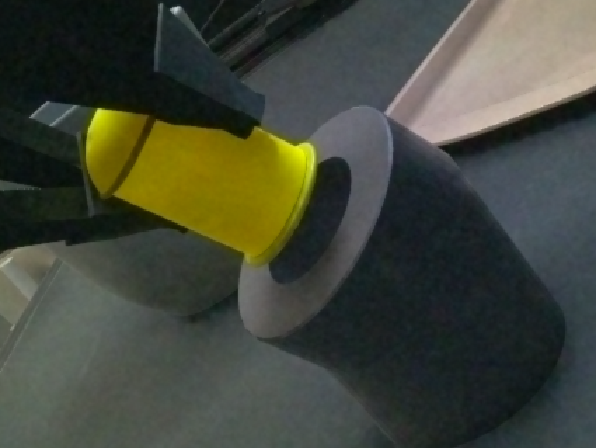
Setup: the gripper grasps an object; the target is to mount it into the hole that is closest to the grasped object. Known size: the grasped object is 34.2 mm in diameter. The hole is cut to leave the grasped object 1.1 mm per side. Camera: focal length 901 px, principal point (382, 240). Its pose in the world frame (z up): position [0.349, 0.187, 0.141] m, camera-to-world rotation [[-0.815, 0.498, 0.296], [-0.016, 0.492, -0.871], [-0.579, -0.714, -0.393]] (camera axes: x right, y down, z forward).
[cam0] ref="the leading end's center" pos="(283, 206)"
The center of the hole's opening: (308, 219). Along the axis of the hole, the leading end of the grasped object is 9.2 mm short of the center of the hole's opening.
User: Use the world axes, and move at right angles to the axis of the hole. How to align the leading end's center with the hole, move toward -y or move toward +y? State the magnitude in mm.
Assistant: 2.5 mm -y
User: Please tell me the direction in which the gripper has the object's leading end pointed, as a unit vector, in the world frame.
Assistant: [-0.35, -0.18, -0.92]
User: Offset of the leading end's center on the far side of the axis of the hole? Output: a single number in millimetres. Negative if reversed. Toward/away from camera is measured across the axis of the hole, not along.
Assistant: -2.9
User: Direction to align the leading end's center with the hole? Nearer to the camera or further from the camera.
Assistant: Further
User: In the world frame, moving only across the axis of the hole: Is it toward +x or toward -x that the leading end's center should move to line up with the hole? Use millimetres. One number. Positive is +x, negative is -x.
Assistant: 1.5
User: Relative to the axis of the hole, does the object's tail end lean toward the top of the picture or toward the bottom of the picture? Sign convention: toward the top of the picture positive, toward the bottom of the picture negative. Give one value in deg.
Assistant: -2
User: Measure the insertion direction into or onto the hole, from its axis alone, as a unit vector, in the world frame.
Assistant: [-0.28, -0.23, -0.93]
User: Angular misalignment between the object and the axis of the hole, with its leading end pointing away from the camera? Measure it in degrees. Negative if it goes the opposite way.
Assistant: -5
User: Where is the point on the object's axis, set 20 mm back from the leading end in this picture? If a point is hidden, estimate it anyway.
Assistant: (211, 172)
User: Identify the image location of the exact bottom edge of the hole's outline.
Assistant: (275, 281)
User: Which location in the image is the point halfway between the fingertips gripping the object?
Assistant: (225, 154)
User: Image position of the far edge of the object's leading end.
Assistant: (265, 196)
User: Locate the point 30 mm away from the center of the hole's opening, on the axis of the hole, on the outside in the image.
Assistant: (208, 167)
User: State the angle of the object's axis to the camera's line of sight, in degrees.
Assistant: 72
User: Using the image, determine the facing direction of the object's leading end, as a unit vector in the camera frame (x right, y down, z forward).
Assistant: [0.82, 0.39, 0.42]
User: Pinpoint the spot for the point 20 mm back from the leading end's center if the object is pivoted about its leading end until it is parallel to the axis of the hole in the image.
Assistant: (214, 170)
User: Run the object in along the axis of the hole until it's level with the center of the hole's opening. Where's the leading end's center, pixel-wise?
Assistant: (312, 221)
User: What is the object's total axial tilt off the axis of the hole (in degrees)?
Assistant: 5
